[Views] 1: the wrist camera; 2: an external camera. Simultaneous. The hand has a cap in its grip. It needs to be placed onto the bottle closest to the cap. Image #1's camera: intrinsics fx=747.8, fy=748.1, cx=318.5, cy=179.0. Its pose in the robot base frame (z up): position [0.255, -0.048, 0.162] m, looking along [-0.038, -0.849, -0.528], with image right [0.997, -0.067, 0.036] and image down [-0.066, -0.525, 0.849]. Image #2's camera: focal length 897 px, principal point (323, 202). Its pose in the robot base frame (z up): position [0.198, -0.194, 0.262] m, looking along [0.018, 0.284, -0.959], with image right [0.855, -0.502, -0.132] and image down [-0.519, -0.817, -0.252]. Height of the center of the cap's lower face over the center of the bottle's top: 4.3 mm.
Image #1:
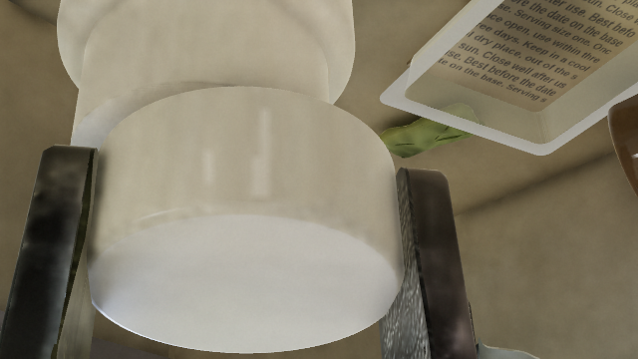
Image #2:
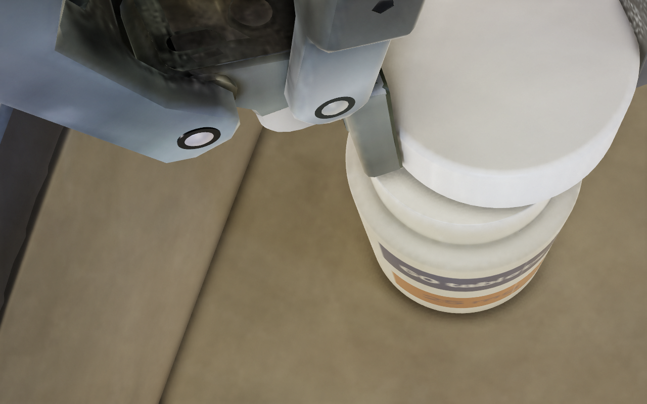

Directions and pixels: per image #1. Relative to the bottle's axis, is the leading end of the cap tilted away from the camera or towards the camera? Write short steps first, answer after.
If it were straight, the cap would be seen about 58° from end-on
It's seen about 57° from end-on
Its back end leans 58 - 57 = 1° towards the camera, so its leading end points away from the camera
Answer: Away

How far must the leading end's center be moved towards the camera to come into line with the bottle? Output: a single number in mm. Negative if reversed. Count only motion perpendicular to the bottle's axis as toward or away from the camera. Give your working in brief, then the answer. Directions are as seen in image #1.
Image #1: leading end at (248, 184), bottle at (205, 166)
Image #2: leading end at (496, 91), bottle at (465, 121)
Let g be the gap along the axis, d the offset away from image #1's camera, and s the offset to the right in image #1
s ≈ 6.8 mm
In image #1 it looks 2.4 mm out along the axis: 0.84 g + 0.54 d - 0.02 s = 2.4
In image #2 it looks 5.9 mm out along the axis: 0.34 g - 0.85 d + 0.4 s = 5.9
Solving: g = 4.3 mm, d = -2.0 mm
Answer: -2.0

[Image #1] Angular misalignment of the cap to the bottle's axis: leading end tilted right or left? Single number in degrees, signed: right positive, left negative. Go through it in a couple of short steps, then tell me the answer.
Leading end at (248, 184)
10 mm back along its center line: (247, 241)
If it were straight, that would be at (247, 242)
The difference has a component of 0.6 px left
At about 6.84 px/mm, that's 0.6 / 6.84 = 0.1 mm
Its back end leans asin(0.1 / 10) = 1° that way, so its leading end points right
Answer: 1

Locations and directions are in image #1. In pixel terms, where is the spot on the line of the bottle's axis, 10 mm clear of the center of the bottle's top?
(202, 221)

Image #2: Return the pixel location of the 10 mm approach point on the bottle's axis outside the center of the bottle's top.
(466, 103)

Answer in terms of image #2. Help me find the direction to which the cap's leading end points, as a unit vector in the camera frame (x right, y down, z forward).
[0.15, 0.28, 0.95]

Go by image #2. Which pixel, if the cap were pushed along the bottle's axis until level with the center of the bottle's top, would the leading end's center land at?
(494, 99)

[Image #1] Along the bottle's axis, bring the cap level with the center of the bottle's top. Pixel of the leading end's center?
(248, 160)

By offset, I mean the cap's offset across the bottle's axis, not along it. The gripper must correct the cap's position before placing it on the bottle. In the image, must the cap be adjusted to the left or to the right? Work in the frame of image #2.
To the left
